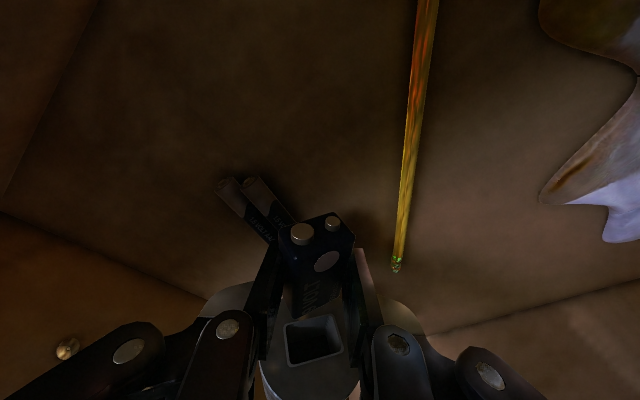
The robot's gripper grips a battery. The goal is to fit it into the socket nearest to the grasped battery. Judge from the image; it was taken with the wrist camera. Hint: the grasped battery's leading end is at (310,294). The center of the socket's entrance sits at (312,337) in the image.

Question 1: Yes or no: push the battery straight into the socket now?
No. Twist the battery 14 degrees clockwise, as seen from its back end. Move the battery 6 mm to the right and 8 mm nearer to the camera. Then push it straight in.

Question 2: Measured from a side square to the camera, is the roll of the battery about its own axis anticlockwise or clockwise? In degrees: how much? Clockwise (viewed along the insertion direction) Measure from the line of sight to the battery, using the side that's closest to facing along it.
34 degrees anticlockwise

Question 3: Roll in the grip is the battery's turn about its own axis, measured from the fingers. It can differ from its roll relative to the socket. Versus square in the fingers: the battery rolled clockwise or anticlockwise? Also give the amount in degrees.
31 degrees anticlockwise
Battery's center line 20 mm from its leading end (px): (312,270)
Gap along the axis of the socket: 30 mm
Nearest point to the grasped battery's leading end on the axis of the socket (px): (318,312)
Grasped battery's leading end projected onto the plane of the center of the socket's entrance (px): (306,320)
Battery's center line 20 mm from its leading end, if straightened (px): (313,270)
